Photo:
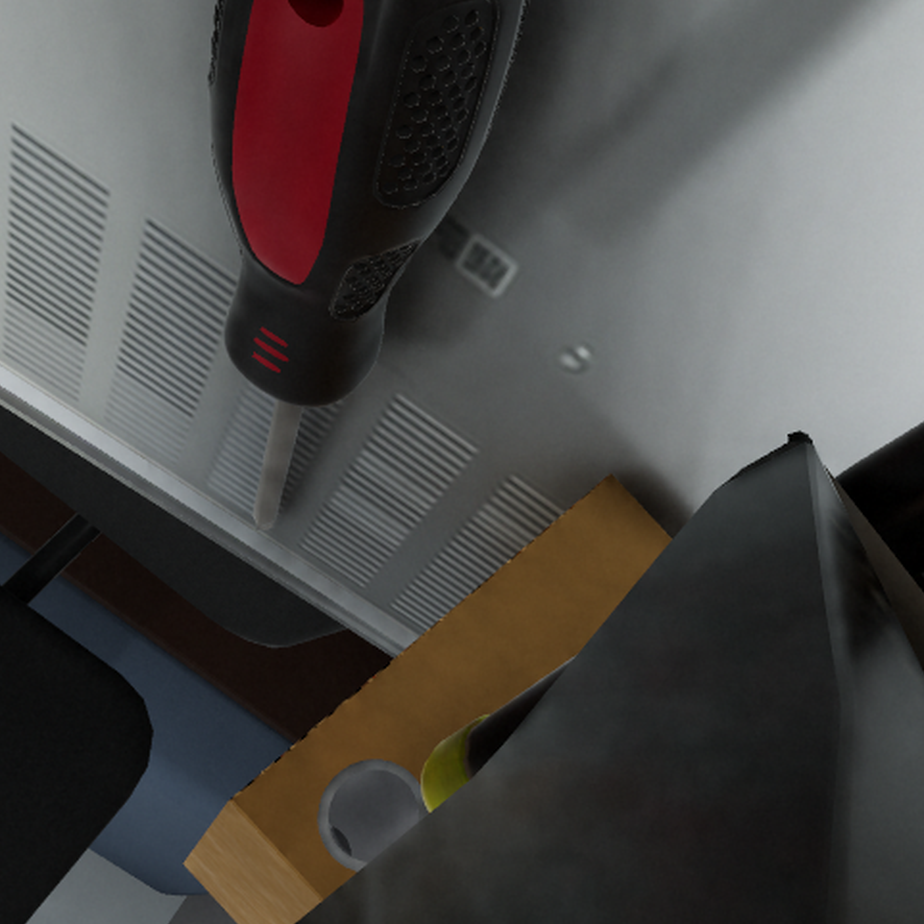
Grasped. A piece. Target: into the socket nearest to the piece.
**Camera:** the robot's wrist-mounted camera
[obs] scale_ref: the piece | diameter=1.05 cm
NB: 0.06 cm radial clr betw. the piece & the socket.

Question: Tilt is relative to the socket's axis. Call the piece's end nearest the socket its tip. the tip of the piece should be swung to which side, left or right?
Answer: right
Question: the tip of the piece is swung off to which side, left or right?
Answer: left
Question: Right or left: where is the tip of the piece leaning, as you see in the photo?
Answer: left
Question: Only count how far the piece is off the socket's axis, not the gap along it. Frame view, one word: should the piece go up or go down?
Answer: up
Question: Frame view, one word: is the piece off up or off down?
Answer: down
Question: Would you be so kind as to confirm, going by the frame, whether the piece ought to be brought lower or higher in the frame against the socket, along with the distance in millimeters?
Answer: Higher, 1.4 mm
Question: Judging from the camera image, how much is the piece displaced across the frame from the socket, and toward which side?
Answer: 3.2 mm toward the right
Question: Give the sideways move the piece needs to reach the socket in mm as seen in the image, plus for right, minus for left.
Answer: -3.2 mm
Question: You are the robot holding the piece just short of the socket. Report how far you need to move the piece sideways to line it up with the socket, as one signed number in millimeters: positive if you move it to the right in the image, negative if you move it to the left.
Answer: -3.2 mm
